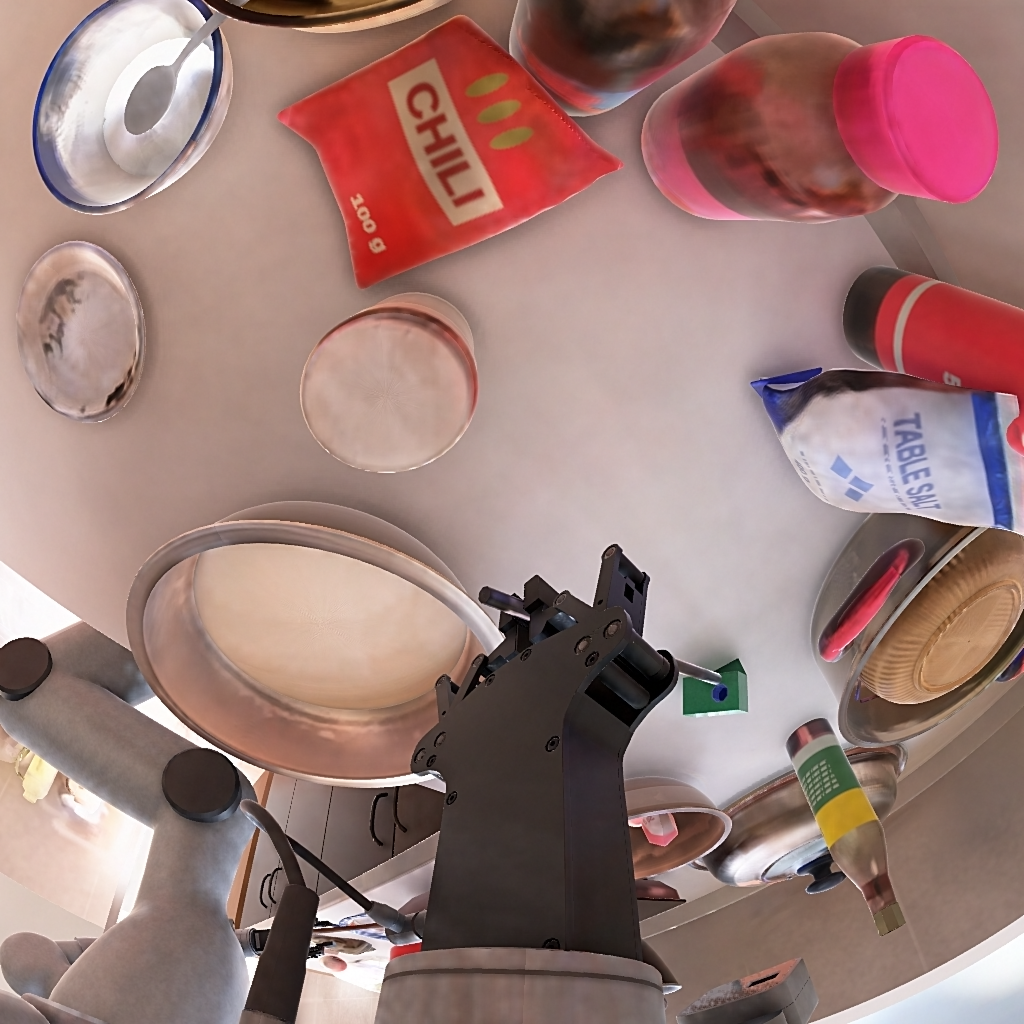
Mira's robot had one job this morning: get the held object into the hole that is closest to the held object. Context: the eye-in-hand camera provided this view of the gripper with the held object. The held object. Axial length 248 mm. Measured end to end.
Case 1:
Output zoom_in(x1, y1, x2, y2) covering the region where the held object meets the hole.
zoom_in(680, 620, 780, 720)
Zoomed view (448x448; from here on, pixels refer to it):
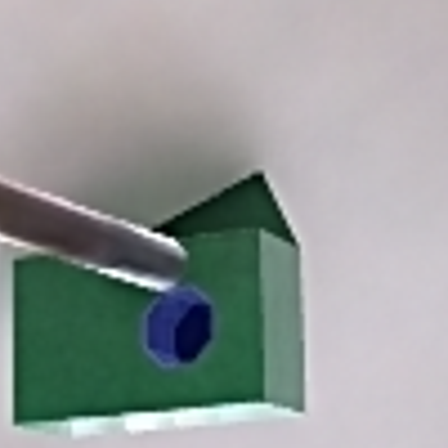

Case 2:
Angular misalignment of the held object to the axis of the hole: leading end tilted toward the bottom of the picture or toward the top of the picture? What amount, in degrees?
2° up

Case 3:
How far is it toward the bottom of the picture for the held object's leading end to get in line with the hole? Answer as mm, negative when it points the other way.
8.8

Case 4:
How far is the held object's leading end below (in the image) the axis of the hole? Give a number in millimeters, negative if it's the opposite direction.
-8.8

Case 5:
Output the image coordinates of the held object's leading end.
(166, 264)

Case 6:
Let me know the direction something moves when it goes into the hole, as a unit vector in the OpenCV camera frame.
[0.63, 0.40, 0.66]

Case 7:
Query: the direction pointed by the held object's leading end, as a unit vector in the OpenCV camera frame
[0.64, 0.37, 0.67]

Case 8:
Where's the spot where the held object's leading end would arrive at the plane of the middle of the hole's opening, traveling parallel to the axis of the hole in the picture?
(194, 276)
